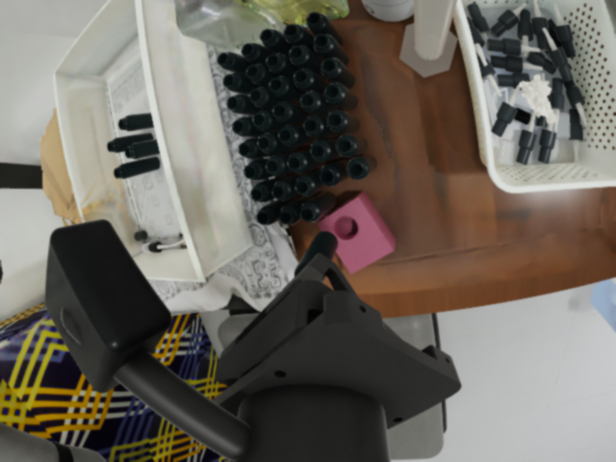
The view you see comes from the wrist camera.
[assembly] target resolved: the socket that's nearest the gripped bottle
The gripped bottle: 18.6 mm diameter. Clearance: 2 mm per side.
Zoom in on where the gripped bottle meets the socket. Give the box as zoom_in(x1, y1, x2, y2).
zoom_in(300, 190, 400, 290)
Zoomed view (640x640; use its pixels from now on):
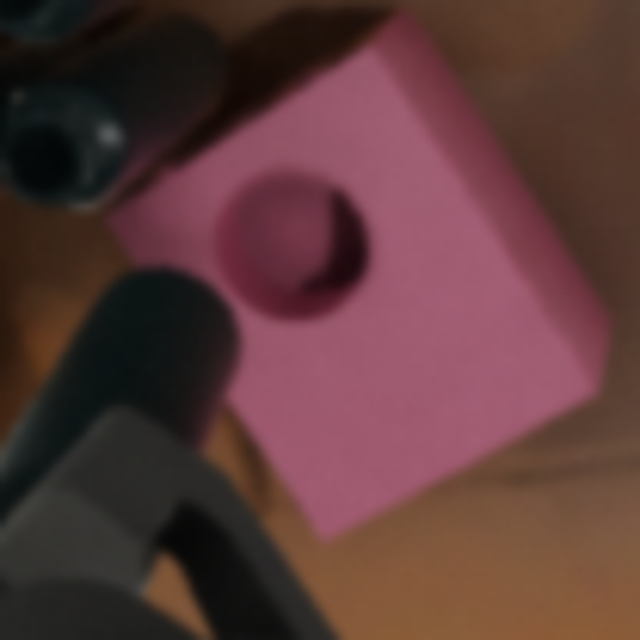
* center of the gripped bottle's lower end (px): (165, 338)
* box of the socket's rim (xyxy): [213, 168, 369, 321]
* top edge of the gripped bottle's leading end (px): (166, 264)
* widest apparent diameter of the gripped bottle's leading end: 159 px
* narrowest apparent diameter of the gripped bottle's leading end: 144 px
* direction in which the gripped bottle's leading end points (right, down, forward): [0.25, -0.34, 0.91]
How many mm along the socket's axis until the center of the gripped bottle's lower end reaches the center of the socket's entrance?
Can't tell exactly from this far: about 37 to 66 mm. A closer look would help.
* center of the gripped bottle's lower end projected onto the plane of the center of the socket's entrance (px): (267, 221)
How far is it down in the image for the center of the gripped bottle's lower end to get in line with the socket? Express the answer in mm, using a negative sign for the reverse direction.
+3.4
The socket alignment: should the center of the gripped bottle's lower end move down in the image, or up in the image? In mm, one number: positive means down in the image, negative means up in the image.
+3.4
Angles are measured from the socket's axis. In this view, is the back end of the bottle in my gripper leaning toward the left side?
No
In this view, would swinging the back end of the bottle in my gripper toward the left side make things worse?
No
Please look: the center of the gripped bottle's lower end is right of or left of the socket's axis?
left
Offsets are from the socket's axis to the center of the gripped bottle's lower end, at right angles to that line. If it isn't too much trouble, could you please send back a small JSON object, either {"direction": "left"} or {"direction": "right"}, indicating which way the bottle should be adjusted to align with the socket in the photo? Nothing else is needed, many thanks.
{"direction": "right"}
